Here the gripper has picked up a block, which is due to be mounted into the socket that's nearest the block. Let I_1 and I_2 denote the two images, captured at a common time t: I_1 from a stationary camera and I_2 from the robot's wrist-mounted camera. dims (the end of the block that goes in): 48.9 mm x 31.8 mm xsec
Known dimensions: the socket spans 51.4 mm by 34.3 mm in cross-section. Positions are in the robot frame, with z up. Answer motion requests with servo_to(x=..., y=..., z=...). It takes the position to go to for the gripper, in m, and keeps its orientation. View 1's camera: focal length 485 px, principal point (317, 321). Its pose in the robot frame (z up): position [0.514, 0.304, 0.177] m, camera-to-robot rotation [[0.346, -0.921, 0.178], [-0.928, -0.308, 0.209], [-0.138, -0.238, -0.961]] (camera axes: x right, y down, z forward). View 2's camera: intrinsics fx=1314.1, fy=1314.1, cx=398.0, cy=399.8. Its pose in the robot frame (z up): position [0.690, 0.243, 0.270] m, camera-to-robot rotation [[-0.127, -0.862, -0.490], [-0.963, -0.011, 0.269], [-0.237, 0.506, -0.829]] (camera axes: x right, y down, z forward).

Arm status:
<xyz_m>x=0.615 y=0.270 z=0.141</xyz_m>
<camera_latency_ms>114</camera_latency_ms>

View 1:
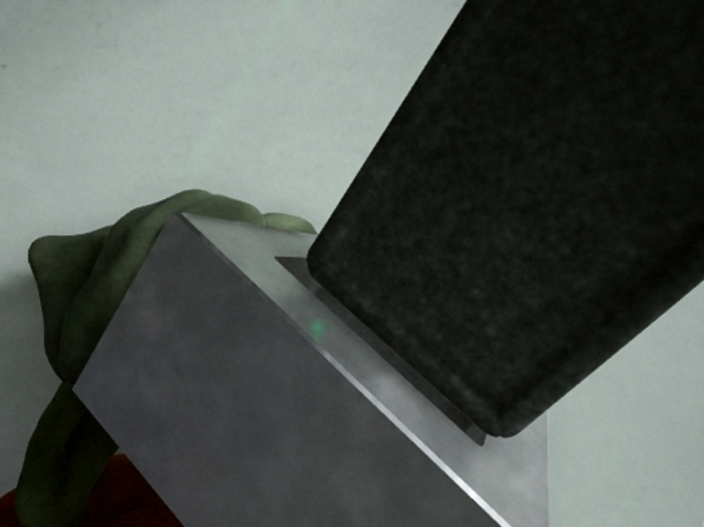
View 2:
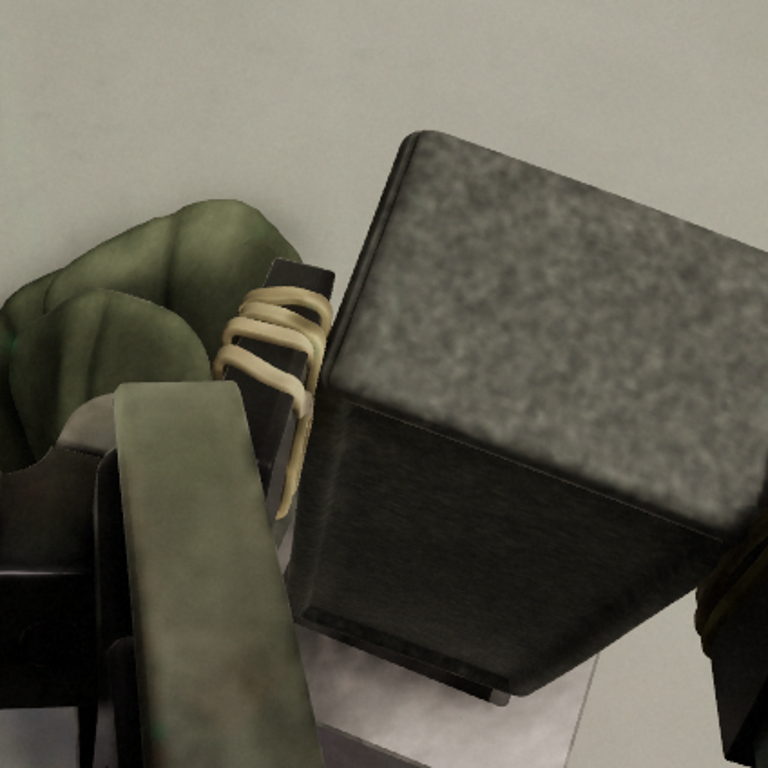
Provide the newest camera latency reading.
114 ms

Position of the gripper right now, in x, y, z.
x=0.615 y=0.270 z=0.141
